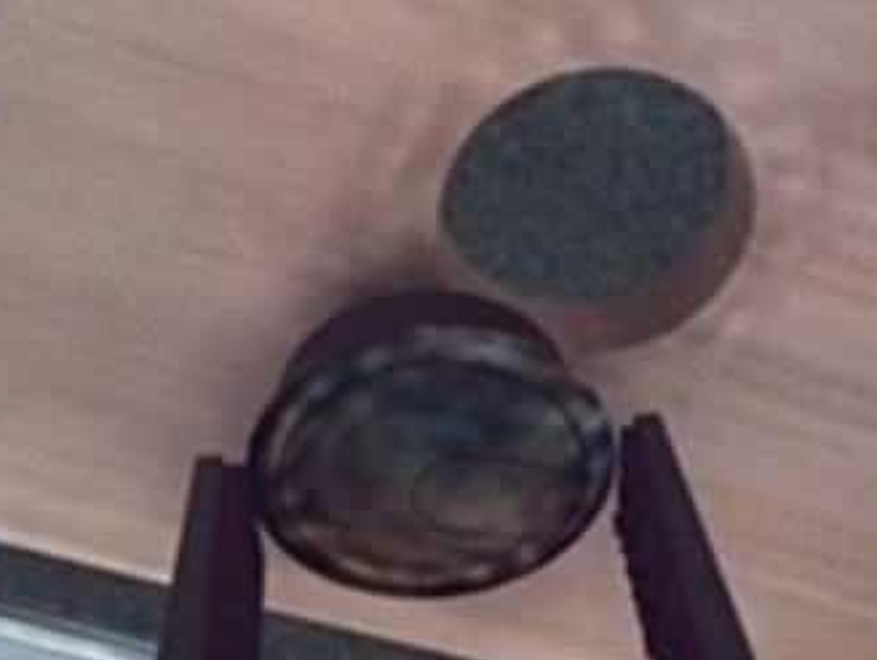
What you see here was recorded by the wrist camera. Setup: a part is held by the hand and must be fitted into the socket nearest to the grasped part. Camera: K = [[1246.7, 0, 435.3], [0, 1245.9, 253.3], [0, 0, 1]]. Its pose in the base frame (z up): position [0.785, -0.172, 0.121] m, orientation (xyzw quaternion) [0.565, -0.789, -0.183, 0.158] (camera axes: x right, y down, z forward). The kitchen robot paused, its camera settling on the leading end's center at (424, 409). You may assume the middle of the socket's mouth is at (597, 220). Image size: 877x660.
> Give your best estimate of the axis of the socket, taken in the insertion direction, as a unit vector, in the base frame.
[0.00, 0.00, -1.00]

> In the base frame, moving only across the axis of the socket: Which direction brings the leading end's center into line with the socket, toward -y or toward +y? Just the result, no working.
-y

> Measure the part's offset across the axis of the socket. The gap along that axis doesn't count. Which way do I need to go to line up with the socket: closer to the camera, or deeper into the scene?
Closer to the camera.

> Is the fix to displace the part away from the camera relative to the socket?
No

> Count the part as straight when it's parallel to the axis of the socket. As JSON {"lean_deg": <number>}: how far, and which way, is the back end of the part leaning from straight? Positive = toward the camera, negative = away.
{"lean_deg": -6.5}

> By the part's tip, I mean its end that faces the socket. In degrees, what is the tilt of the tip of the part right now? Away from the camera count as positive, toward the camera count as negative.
-6.5°

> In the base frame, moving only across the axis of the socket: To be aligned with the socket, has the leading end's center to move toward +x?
Yes
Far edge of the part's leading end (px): (450, 512)
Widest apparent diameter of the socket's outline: 319 px
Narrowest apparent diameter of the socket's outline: 278 px
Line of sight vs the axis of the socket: 28.1°
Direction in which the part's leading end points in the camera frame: [-0.06, -0.56, 0.82]
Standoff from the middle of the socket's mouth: 1.01 cm
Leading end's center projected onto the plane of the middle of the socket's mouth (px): (422, 369)
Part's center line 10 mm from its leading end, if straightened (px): (427, 452)
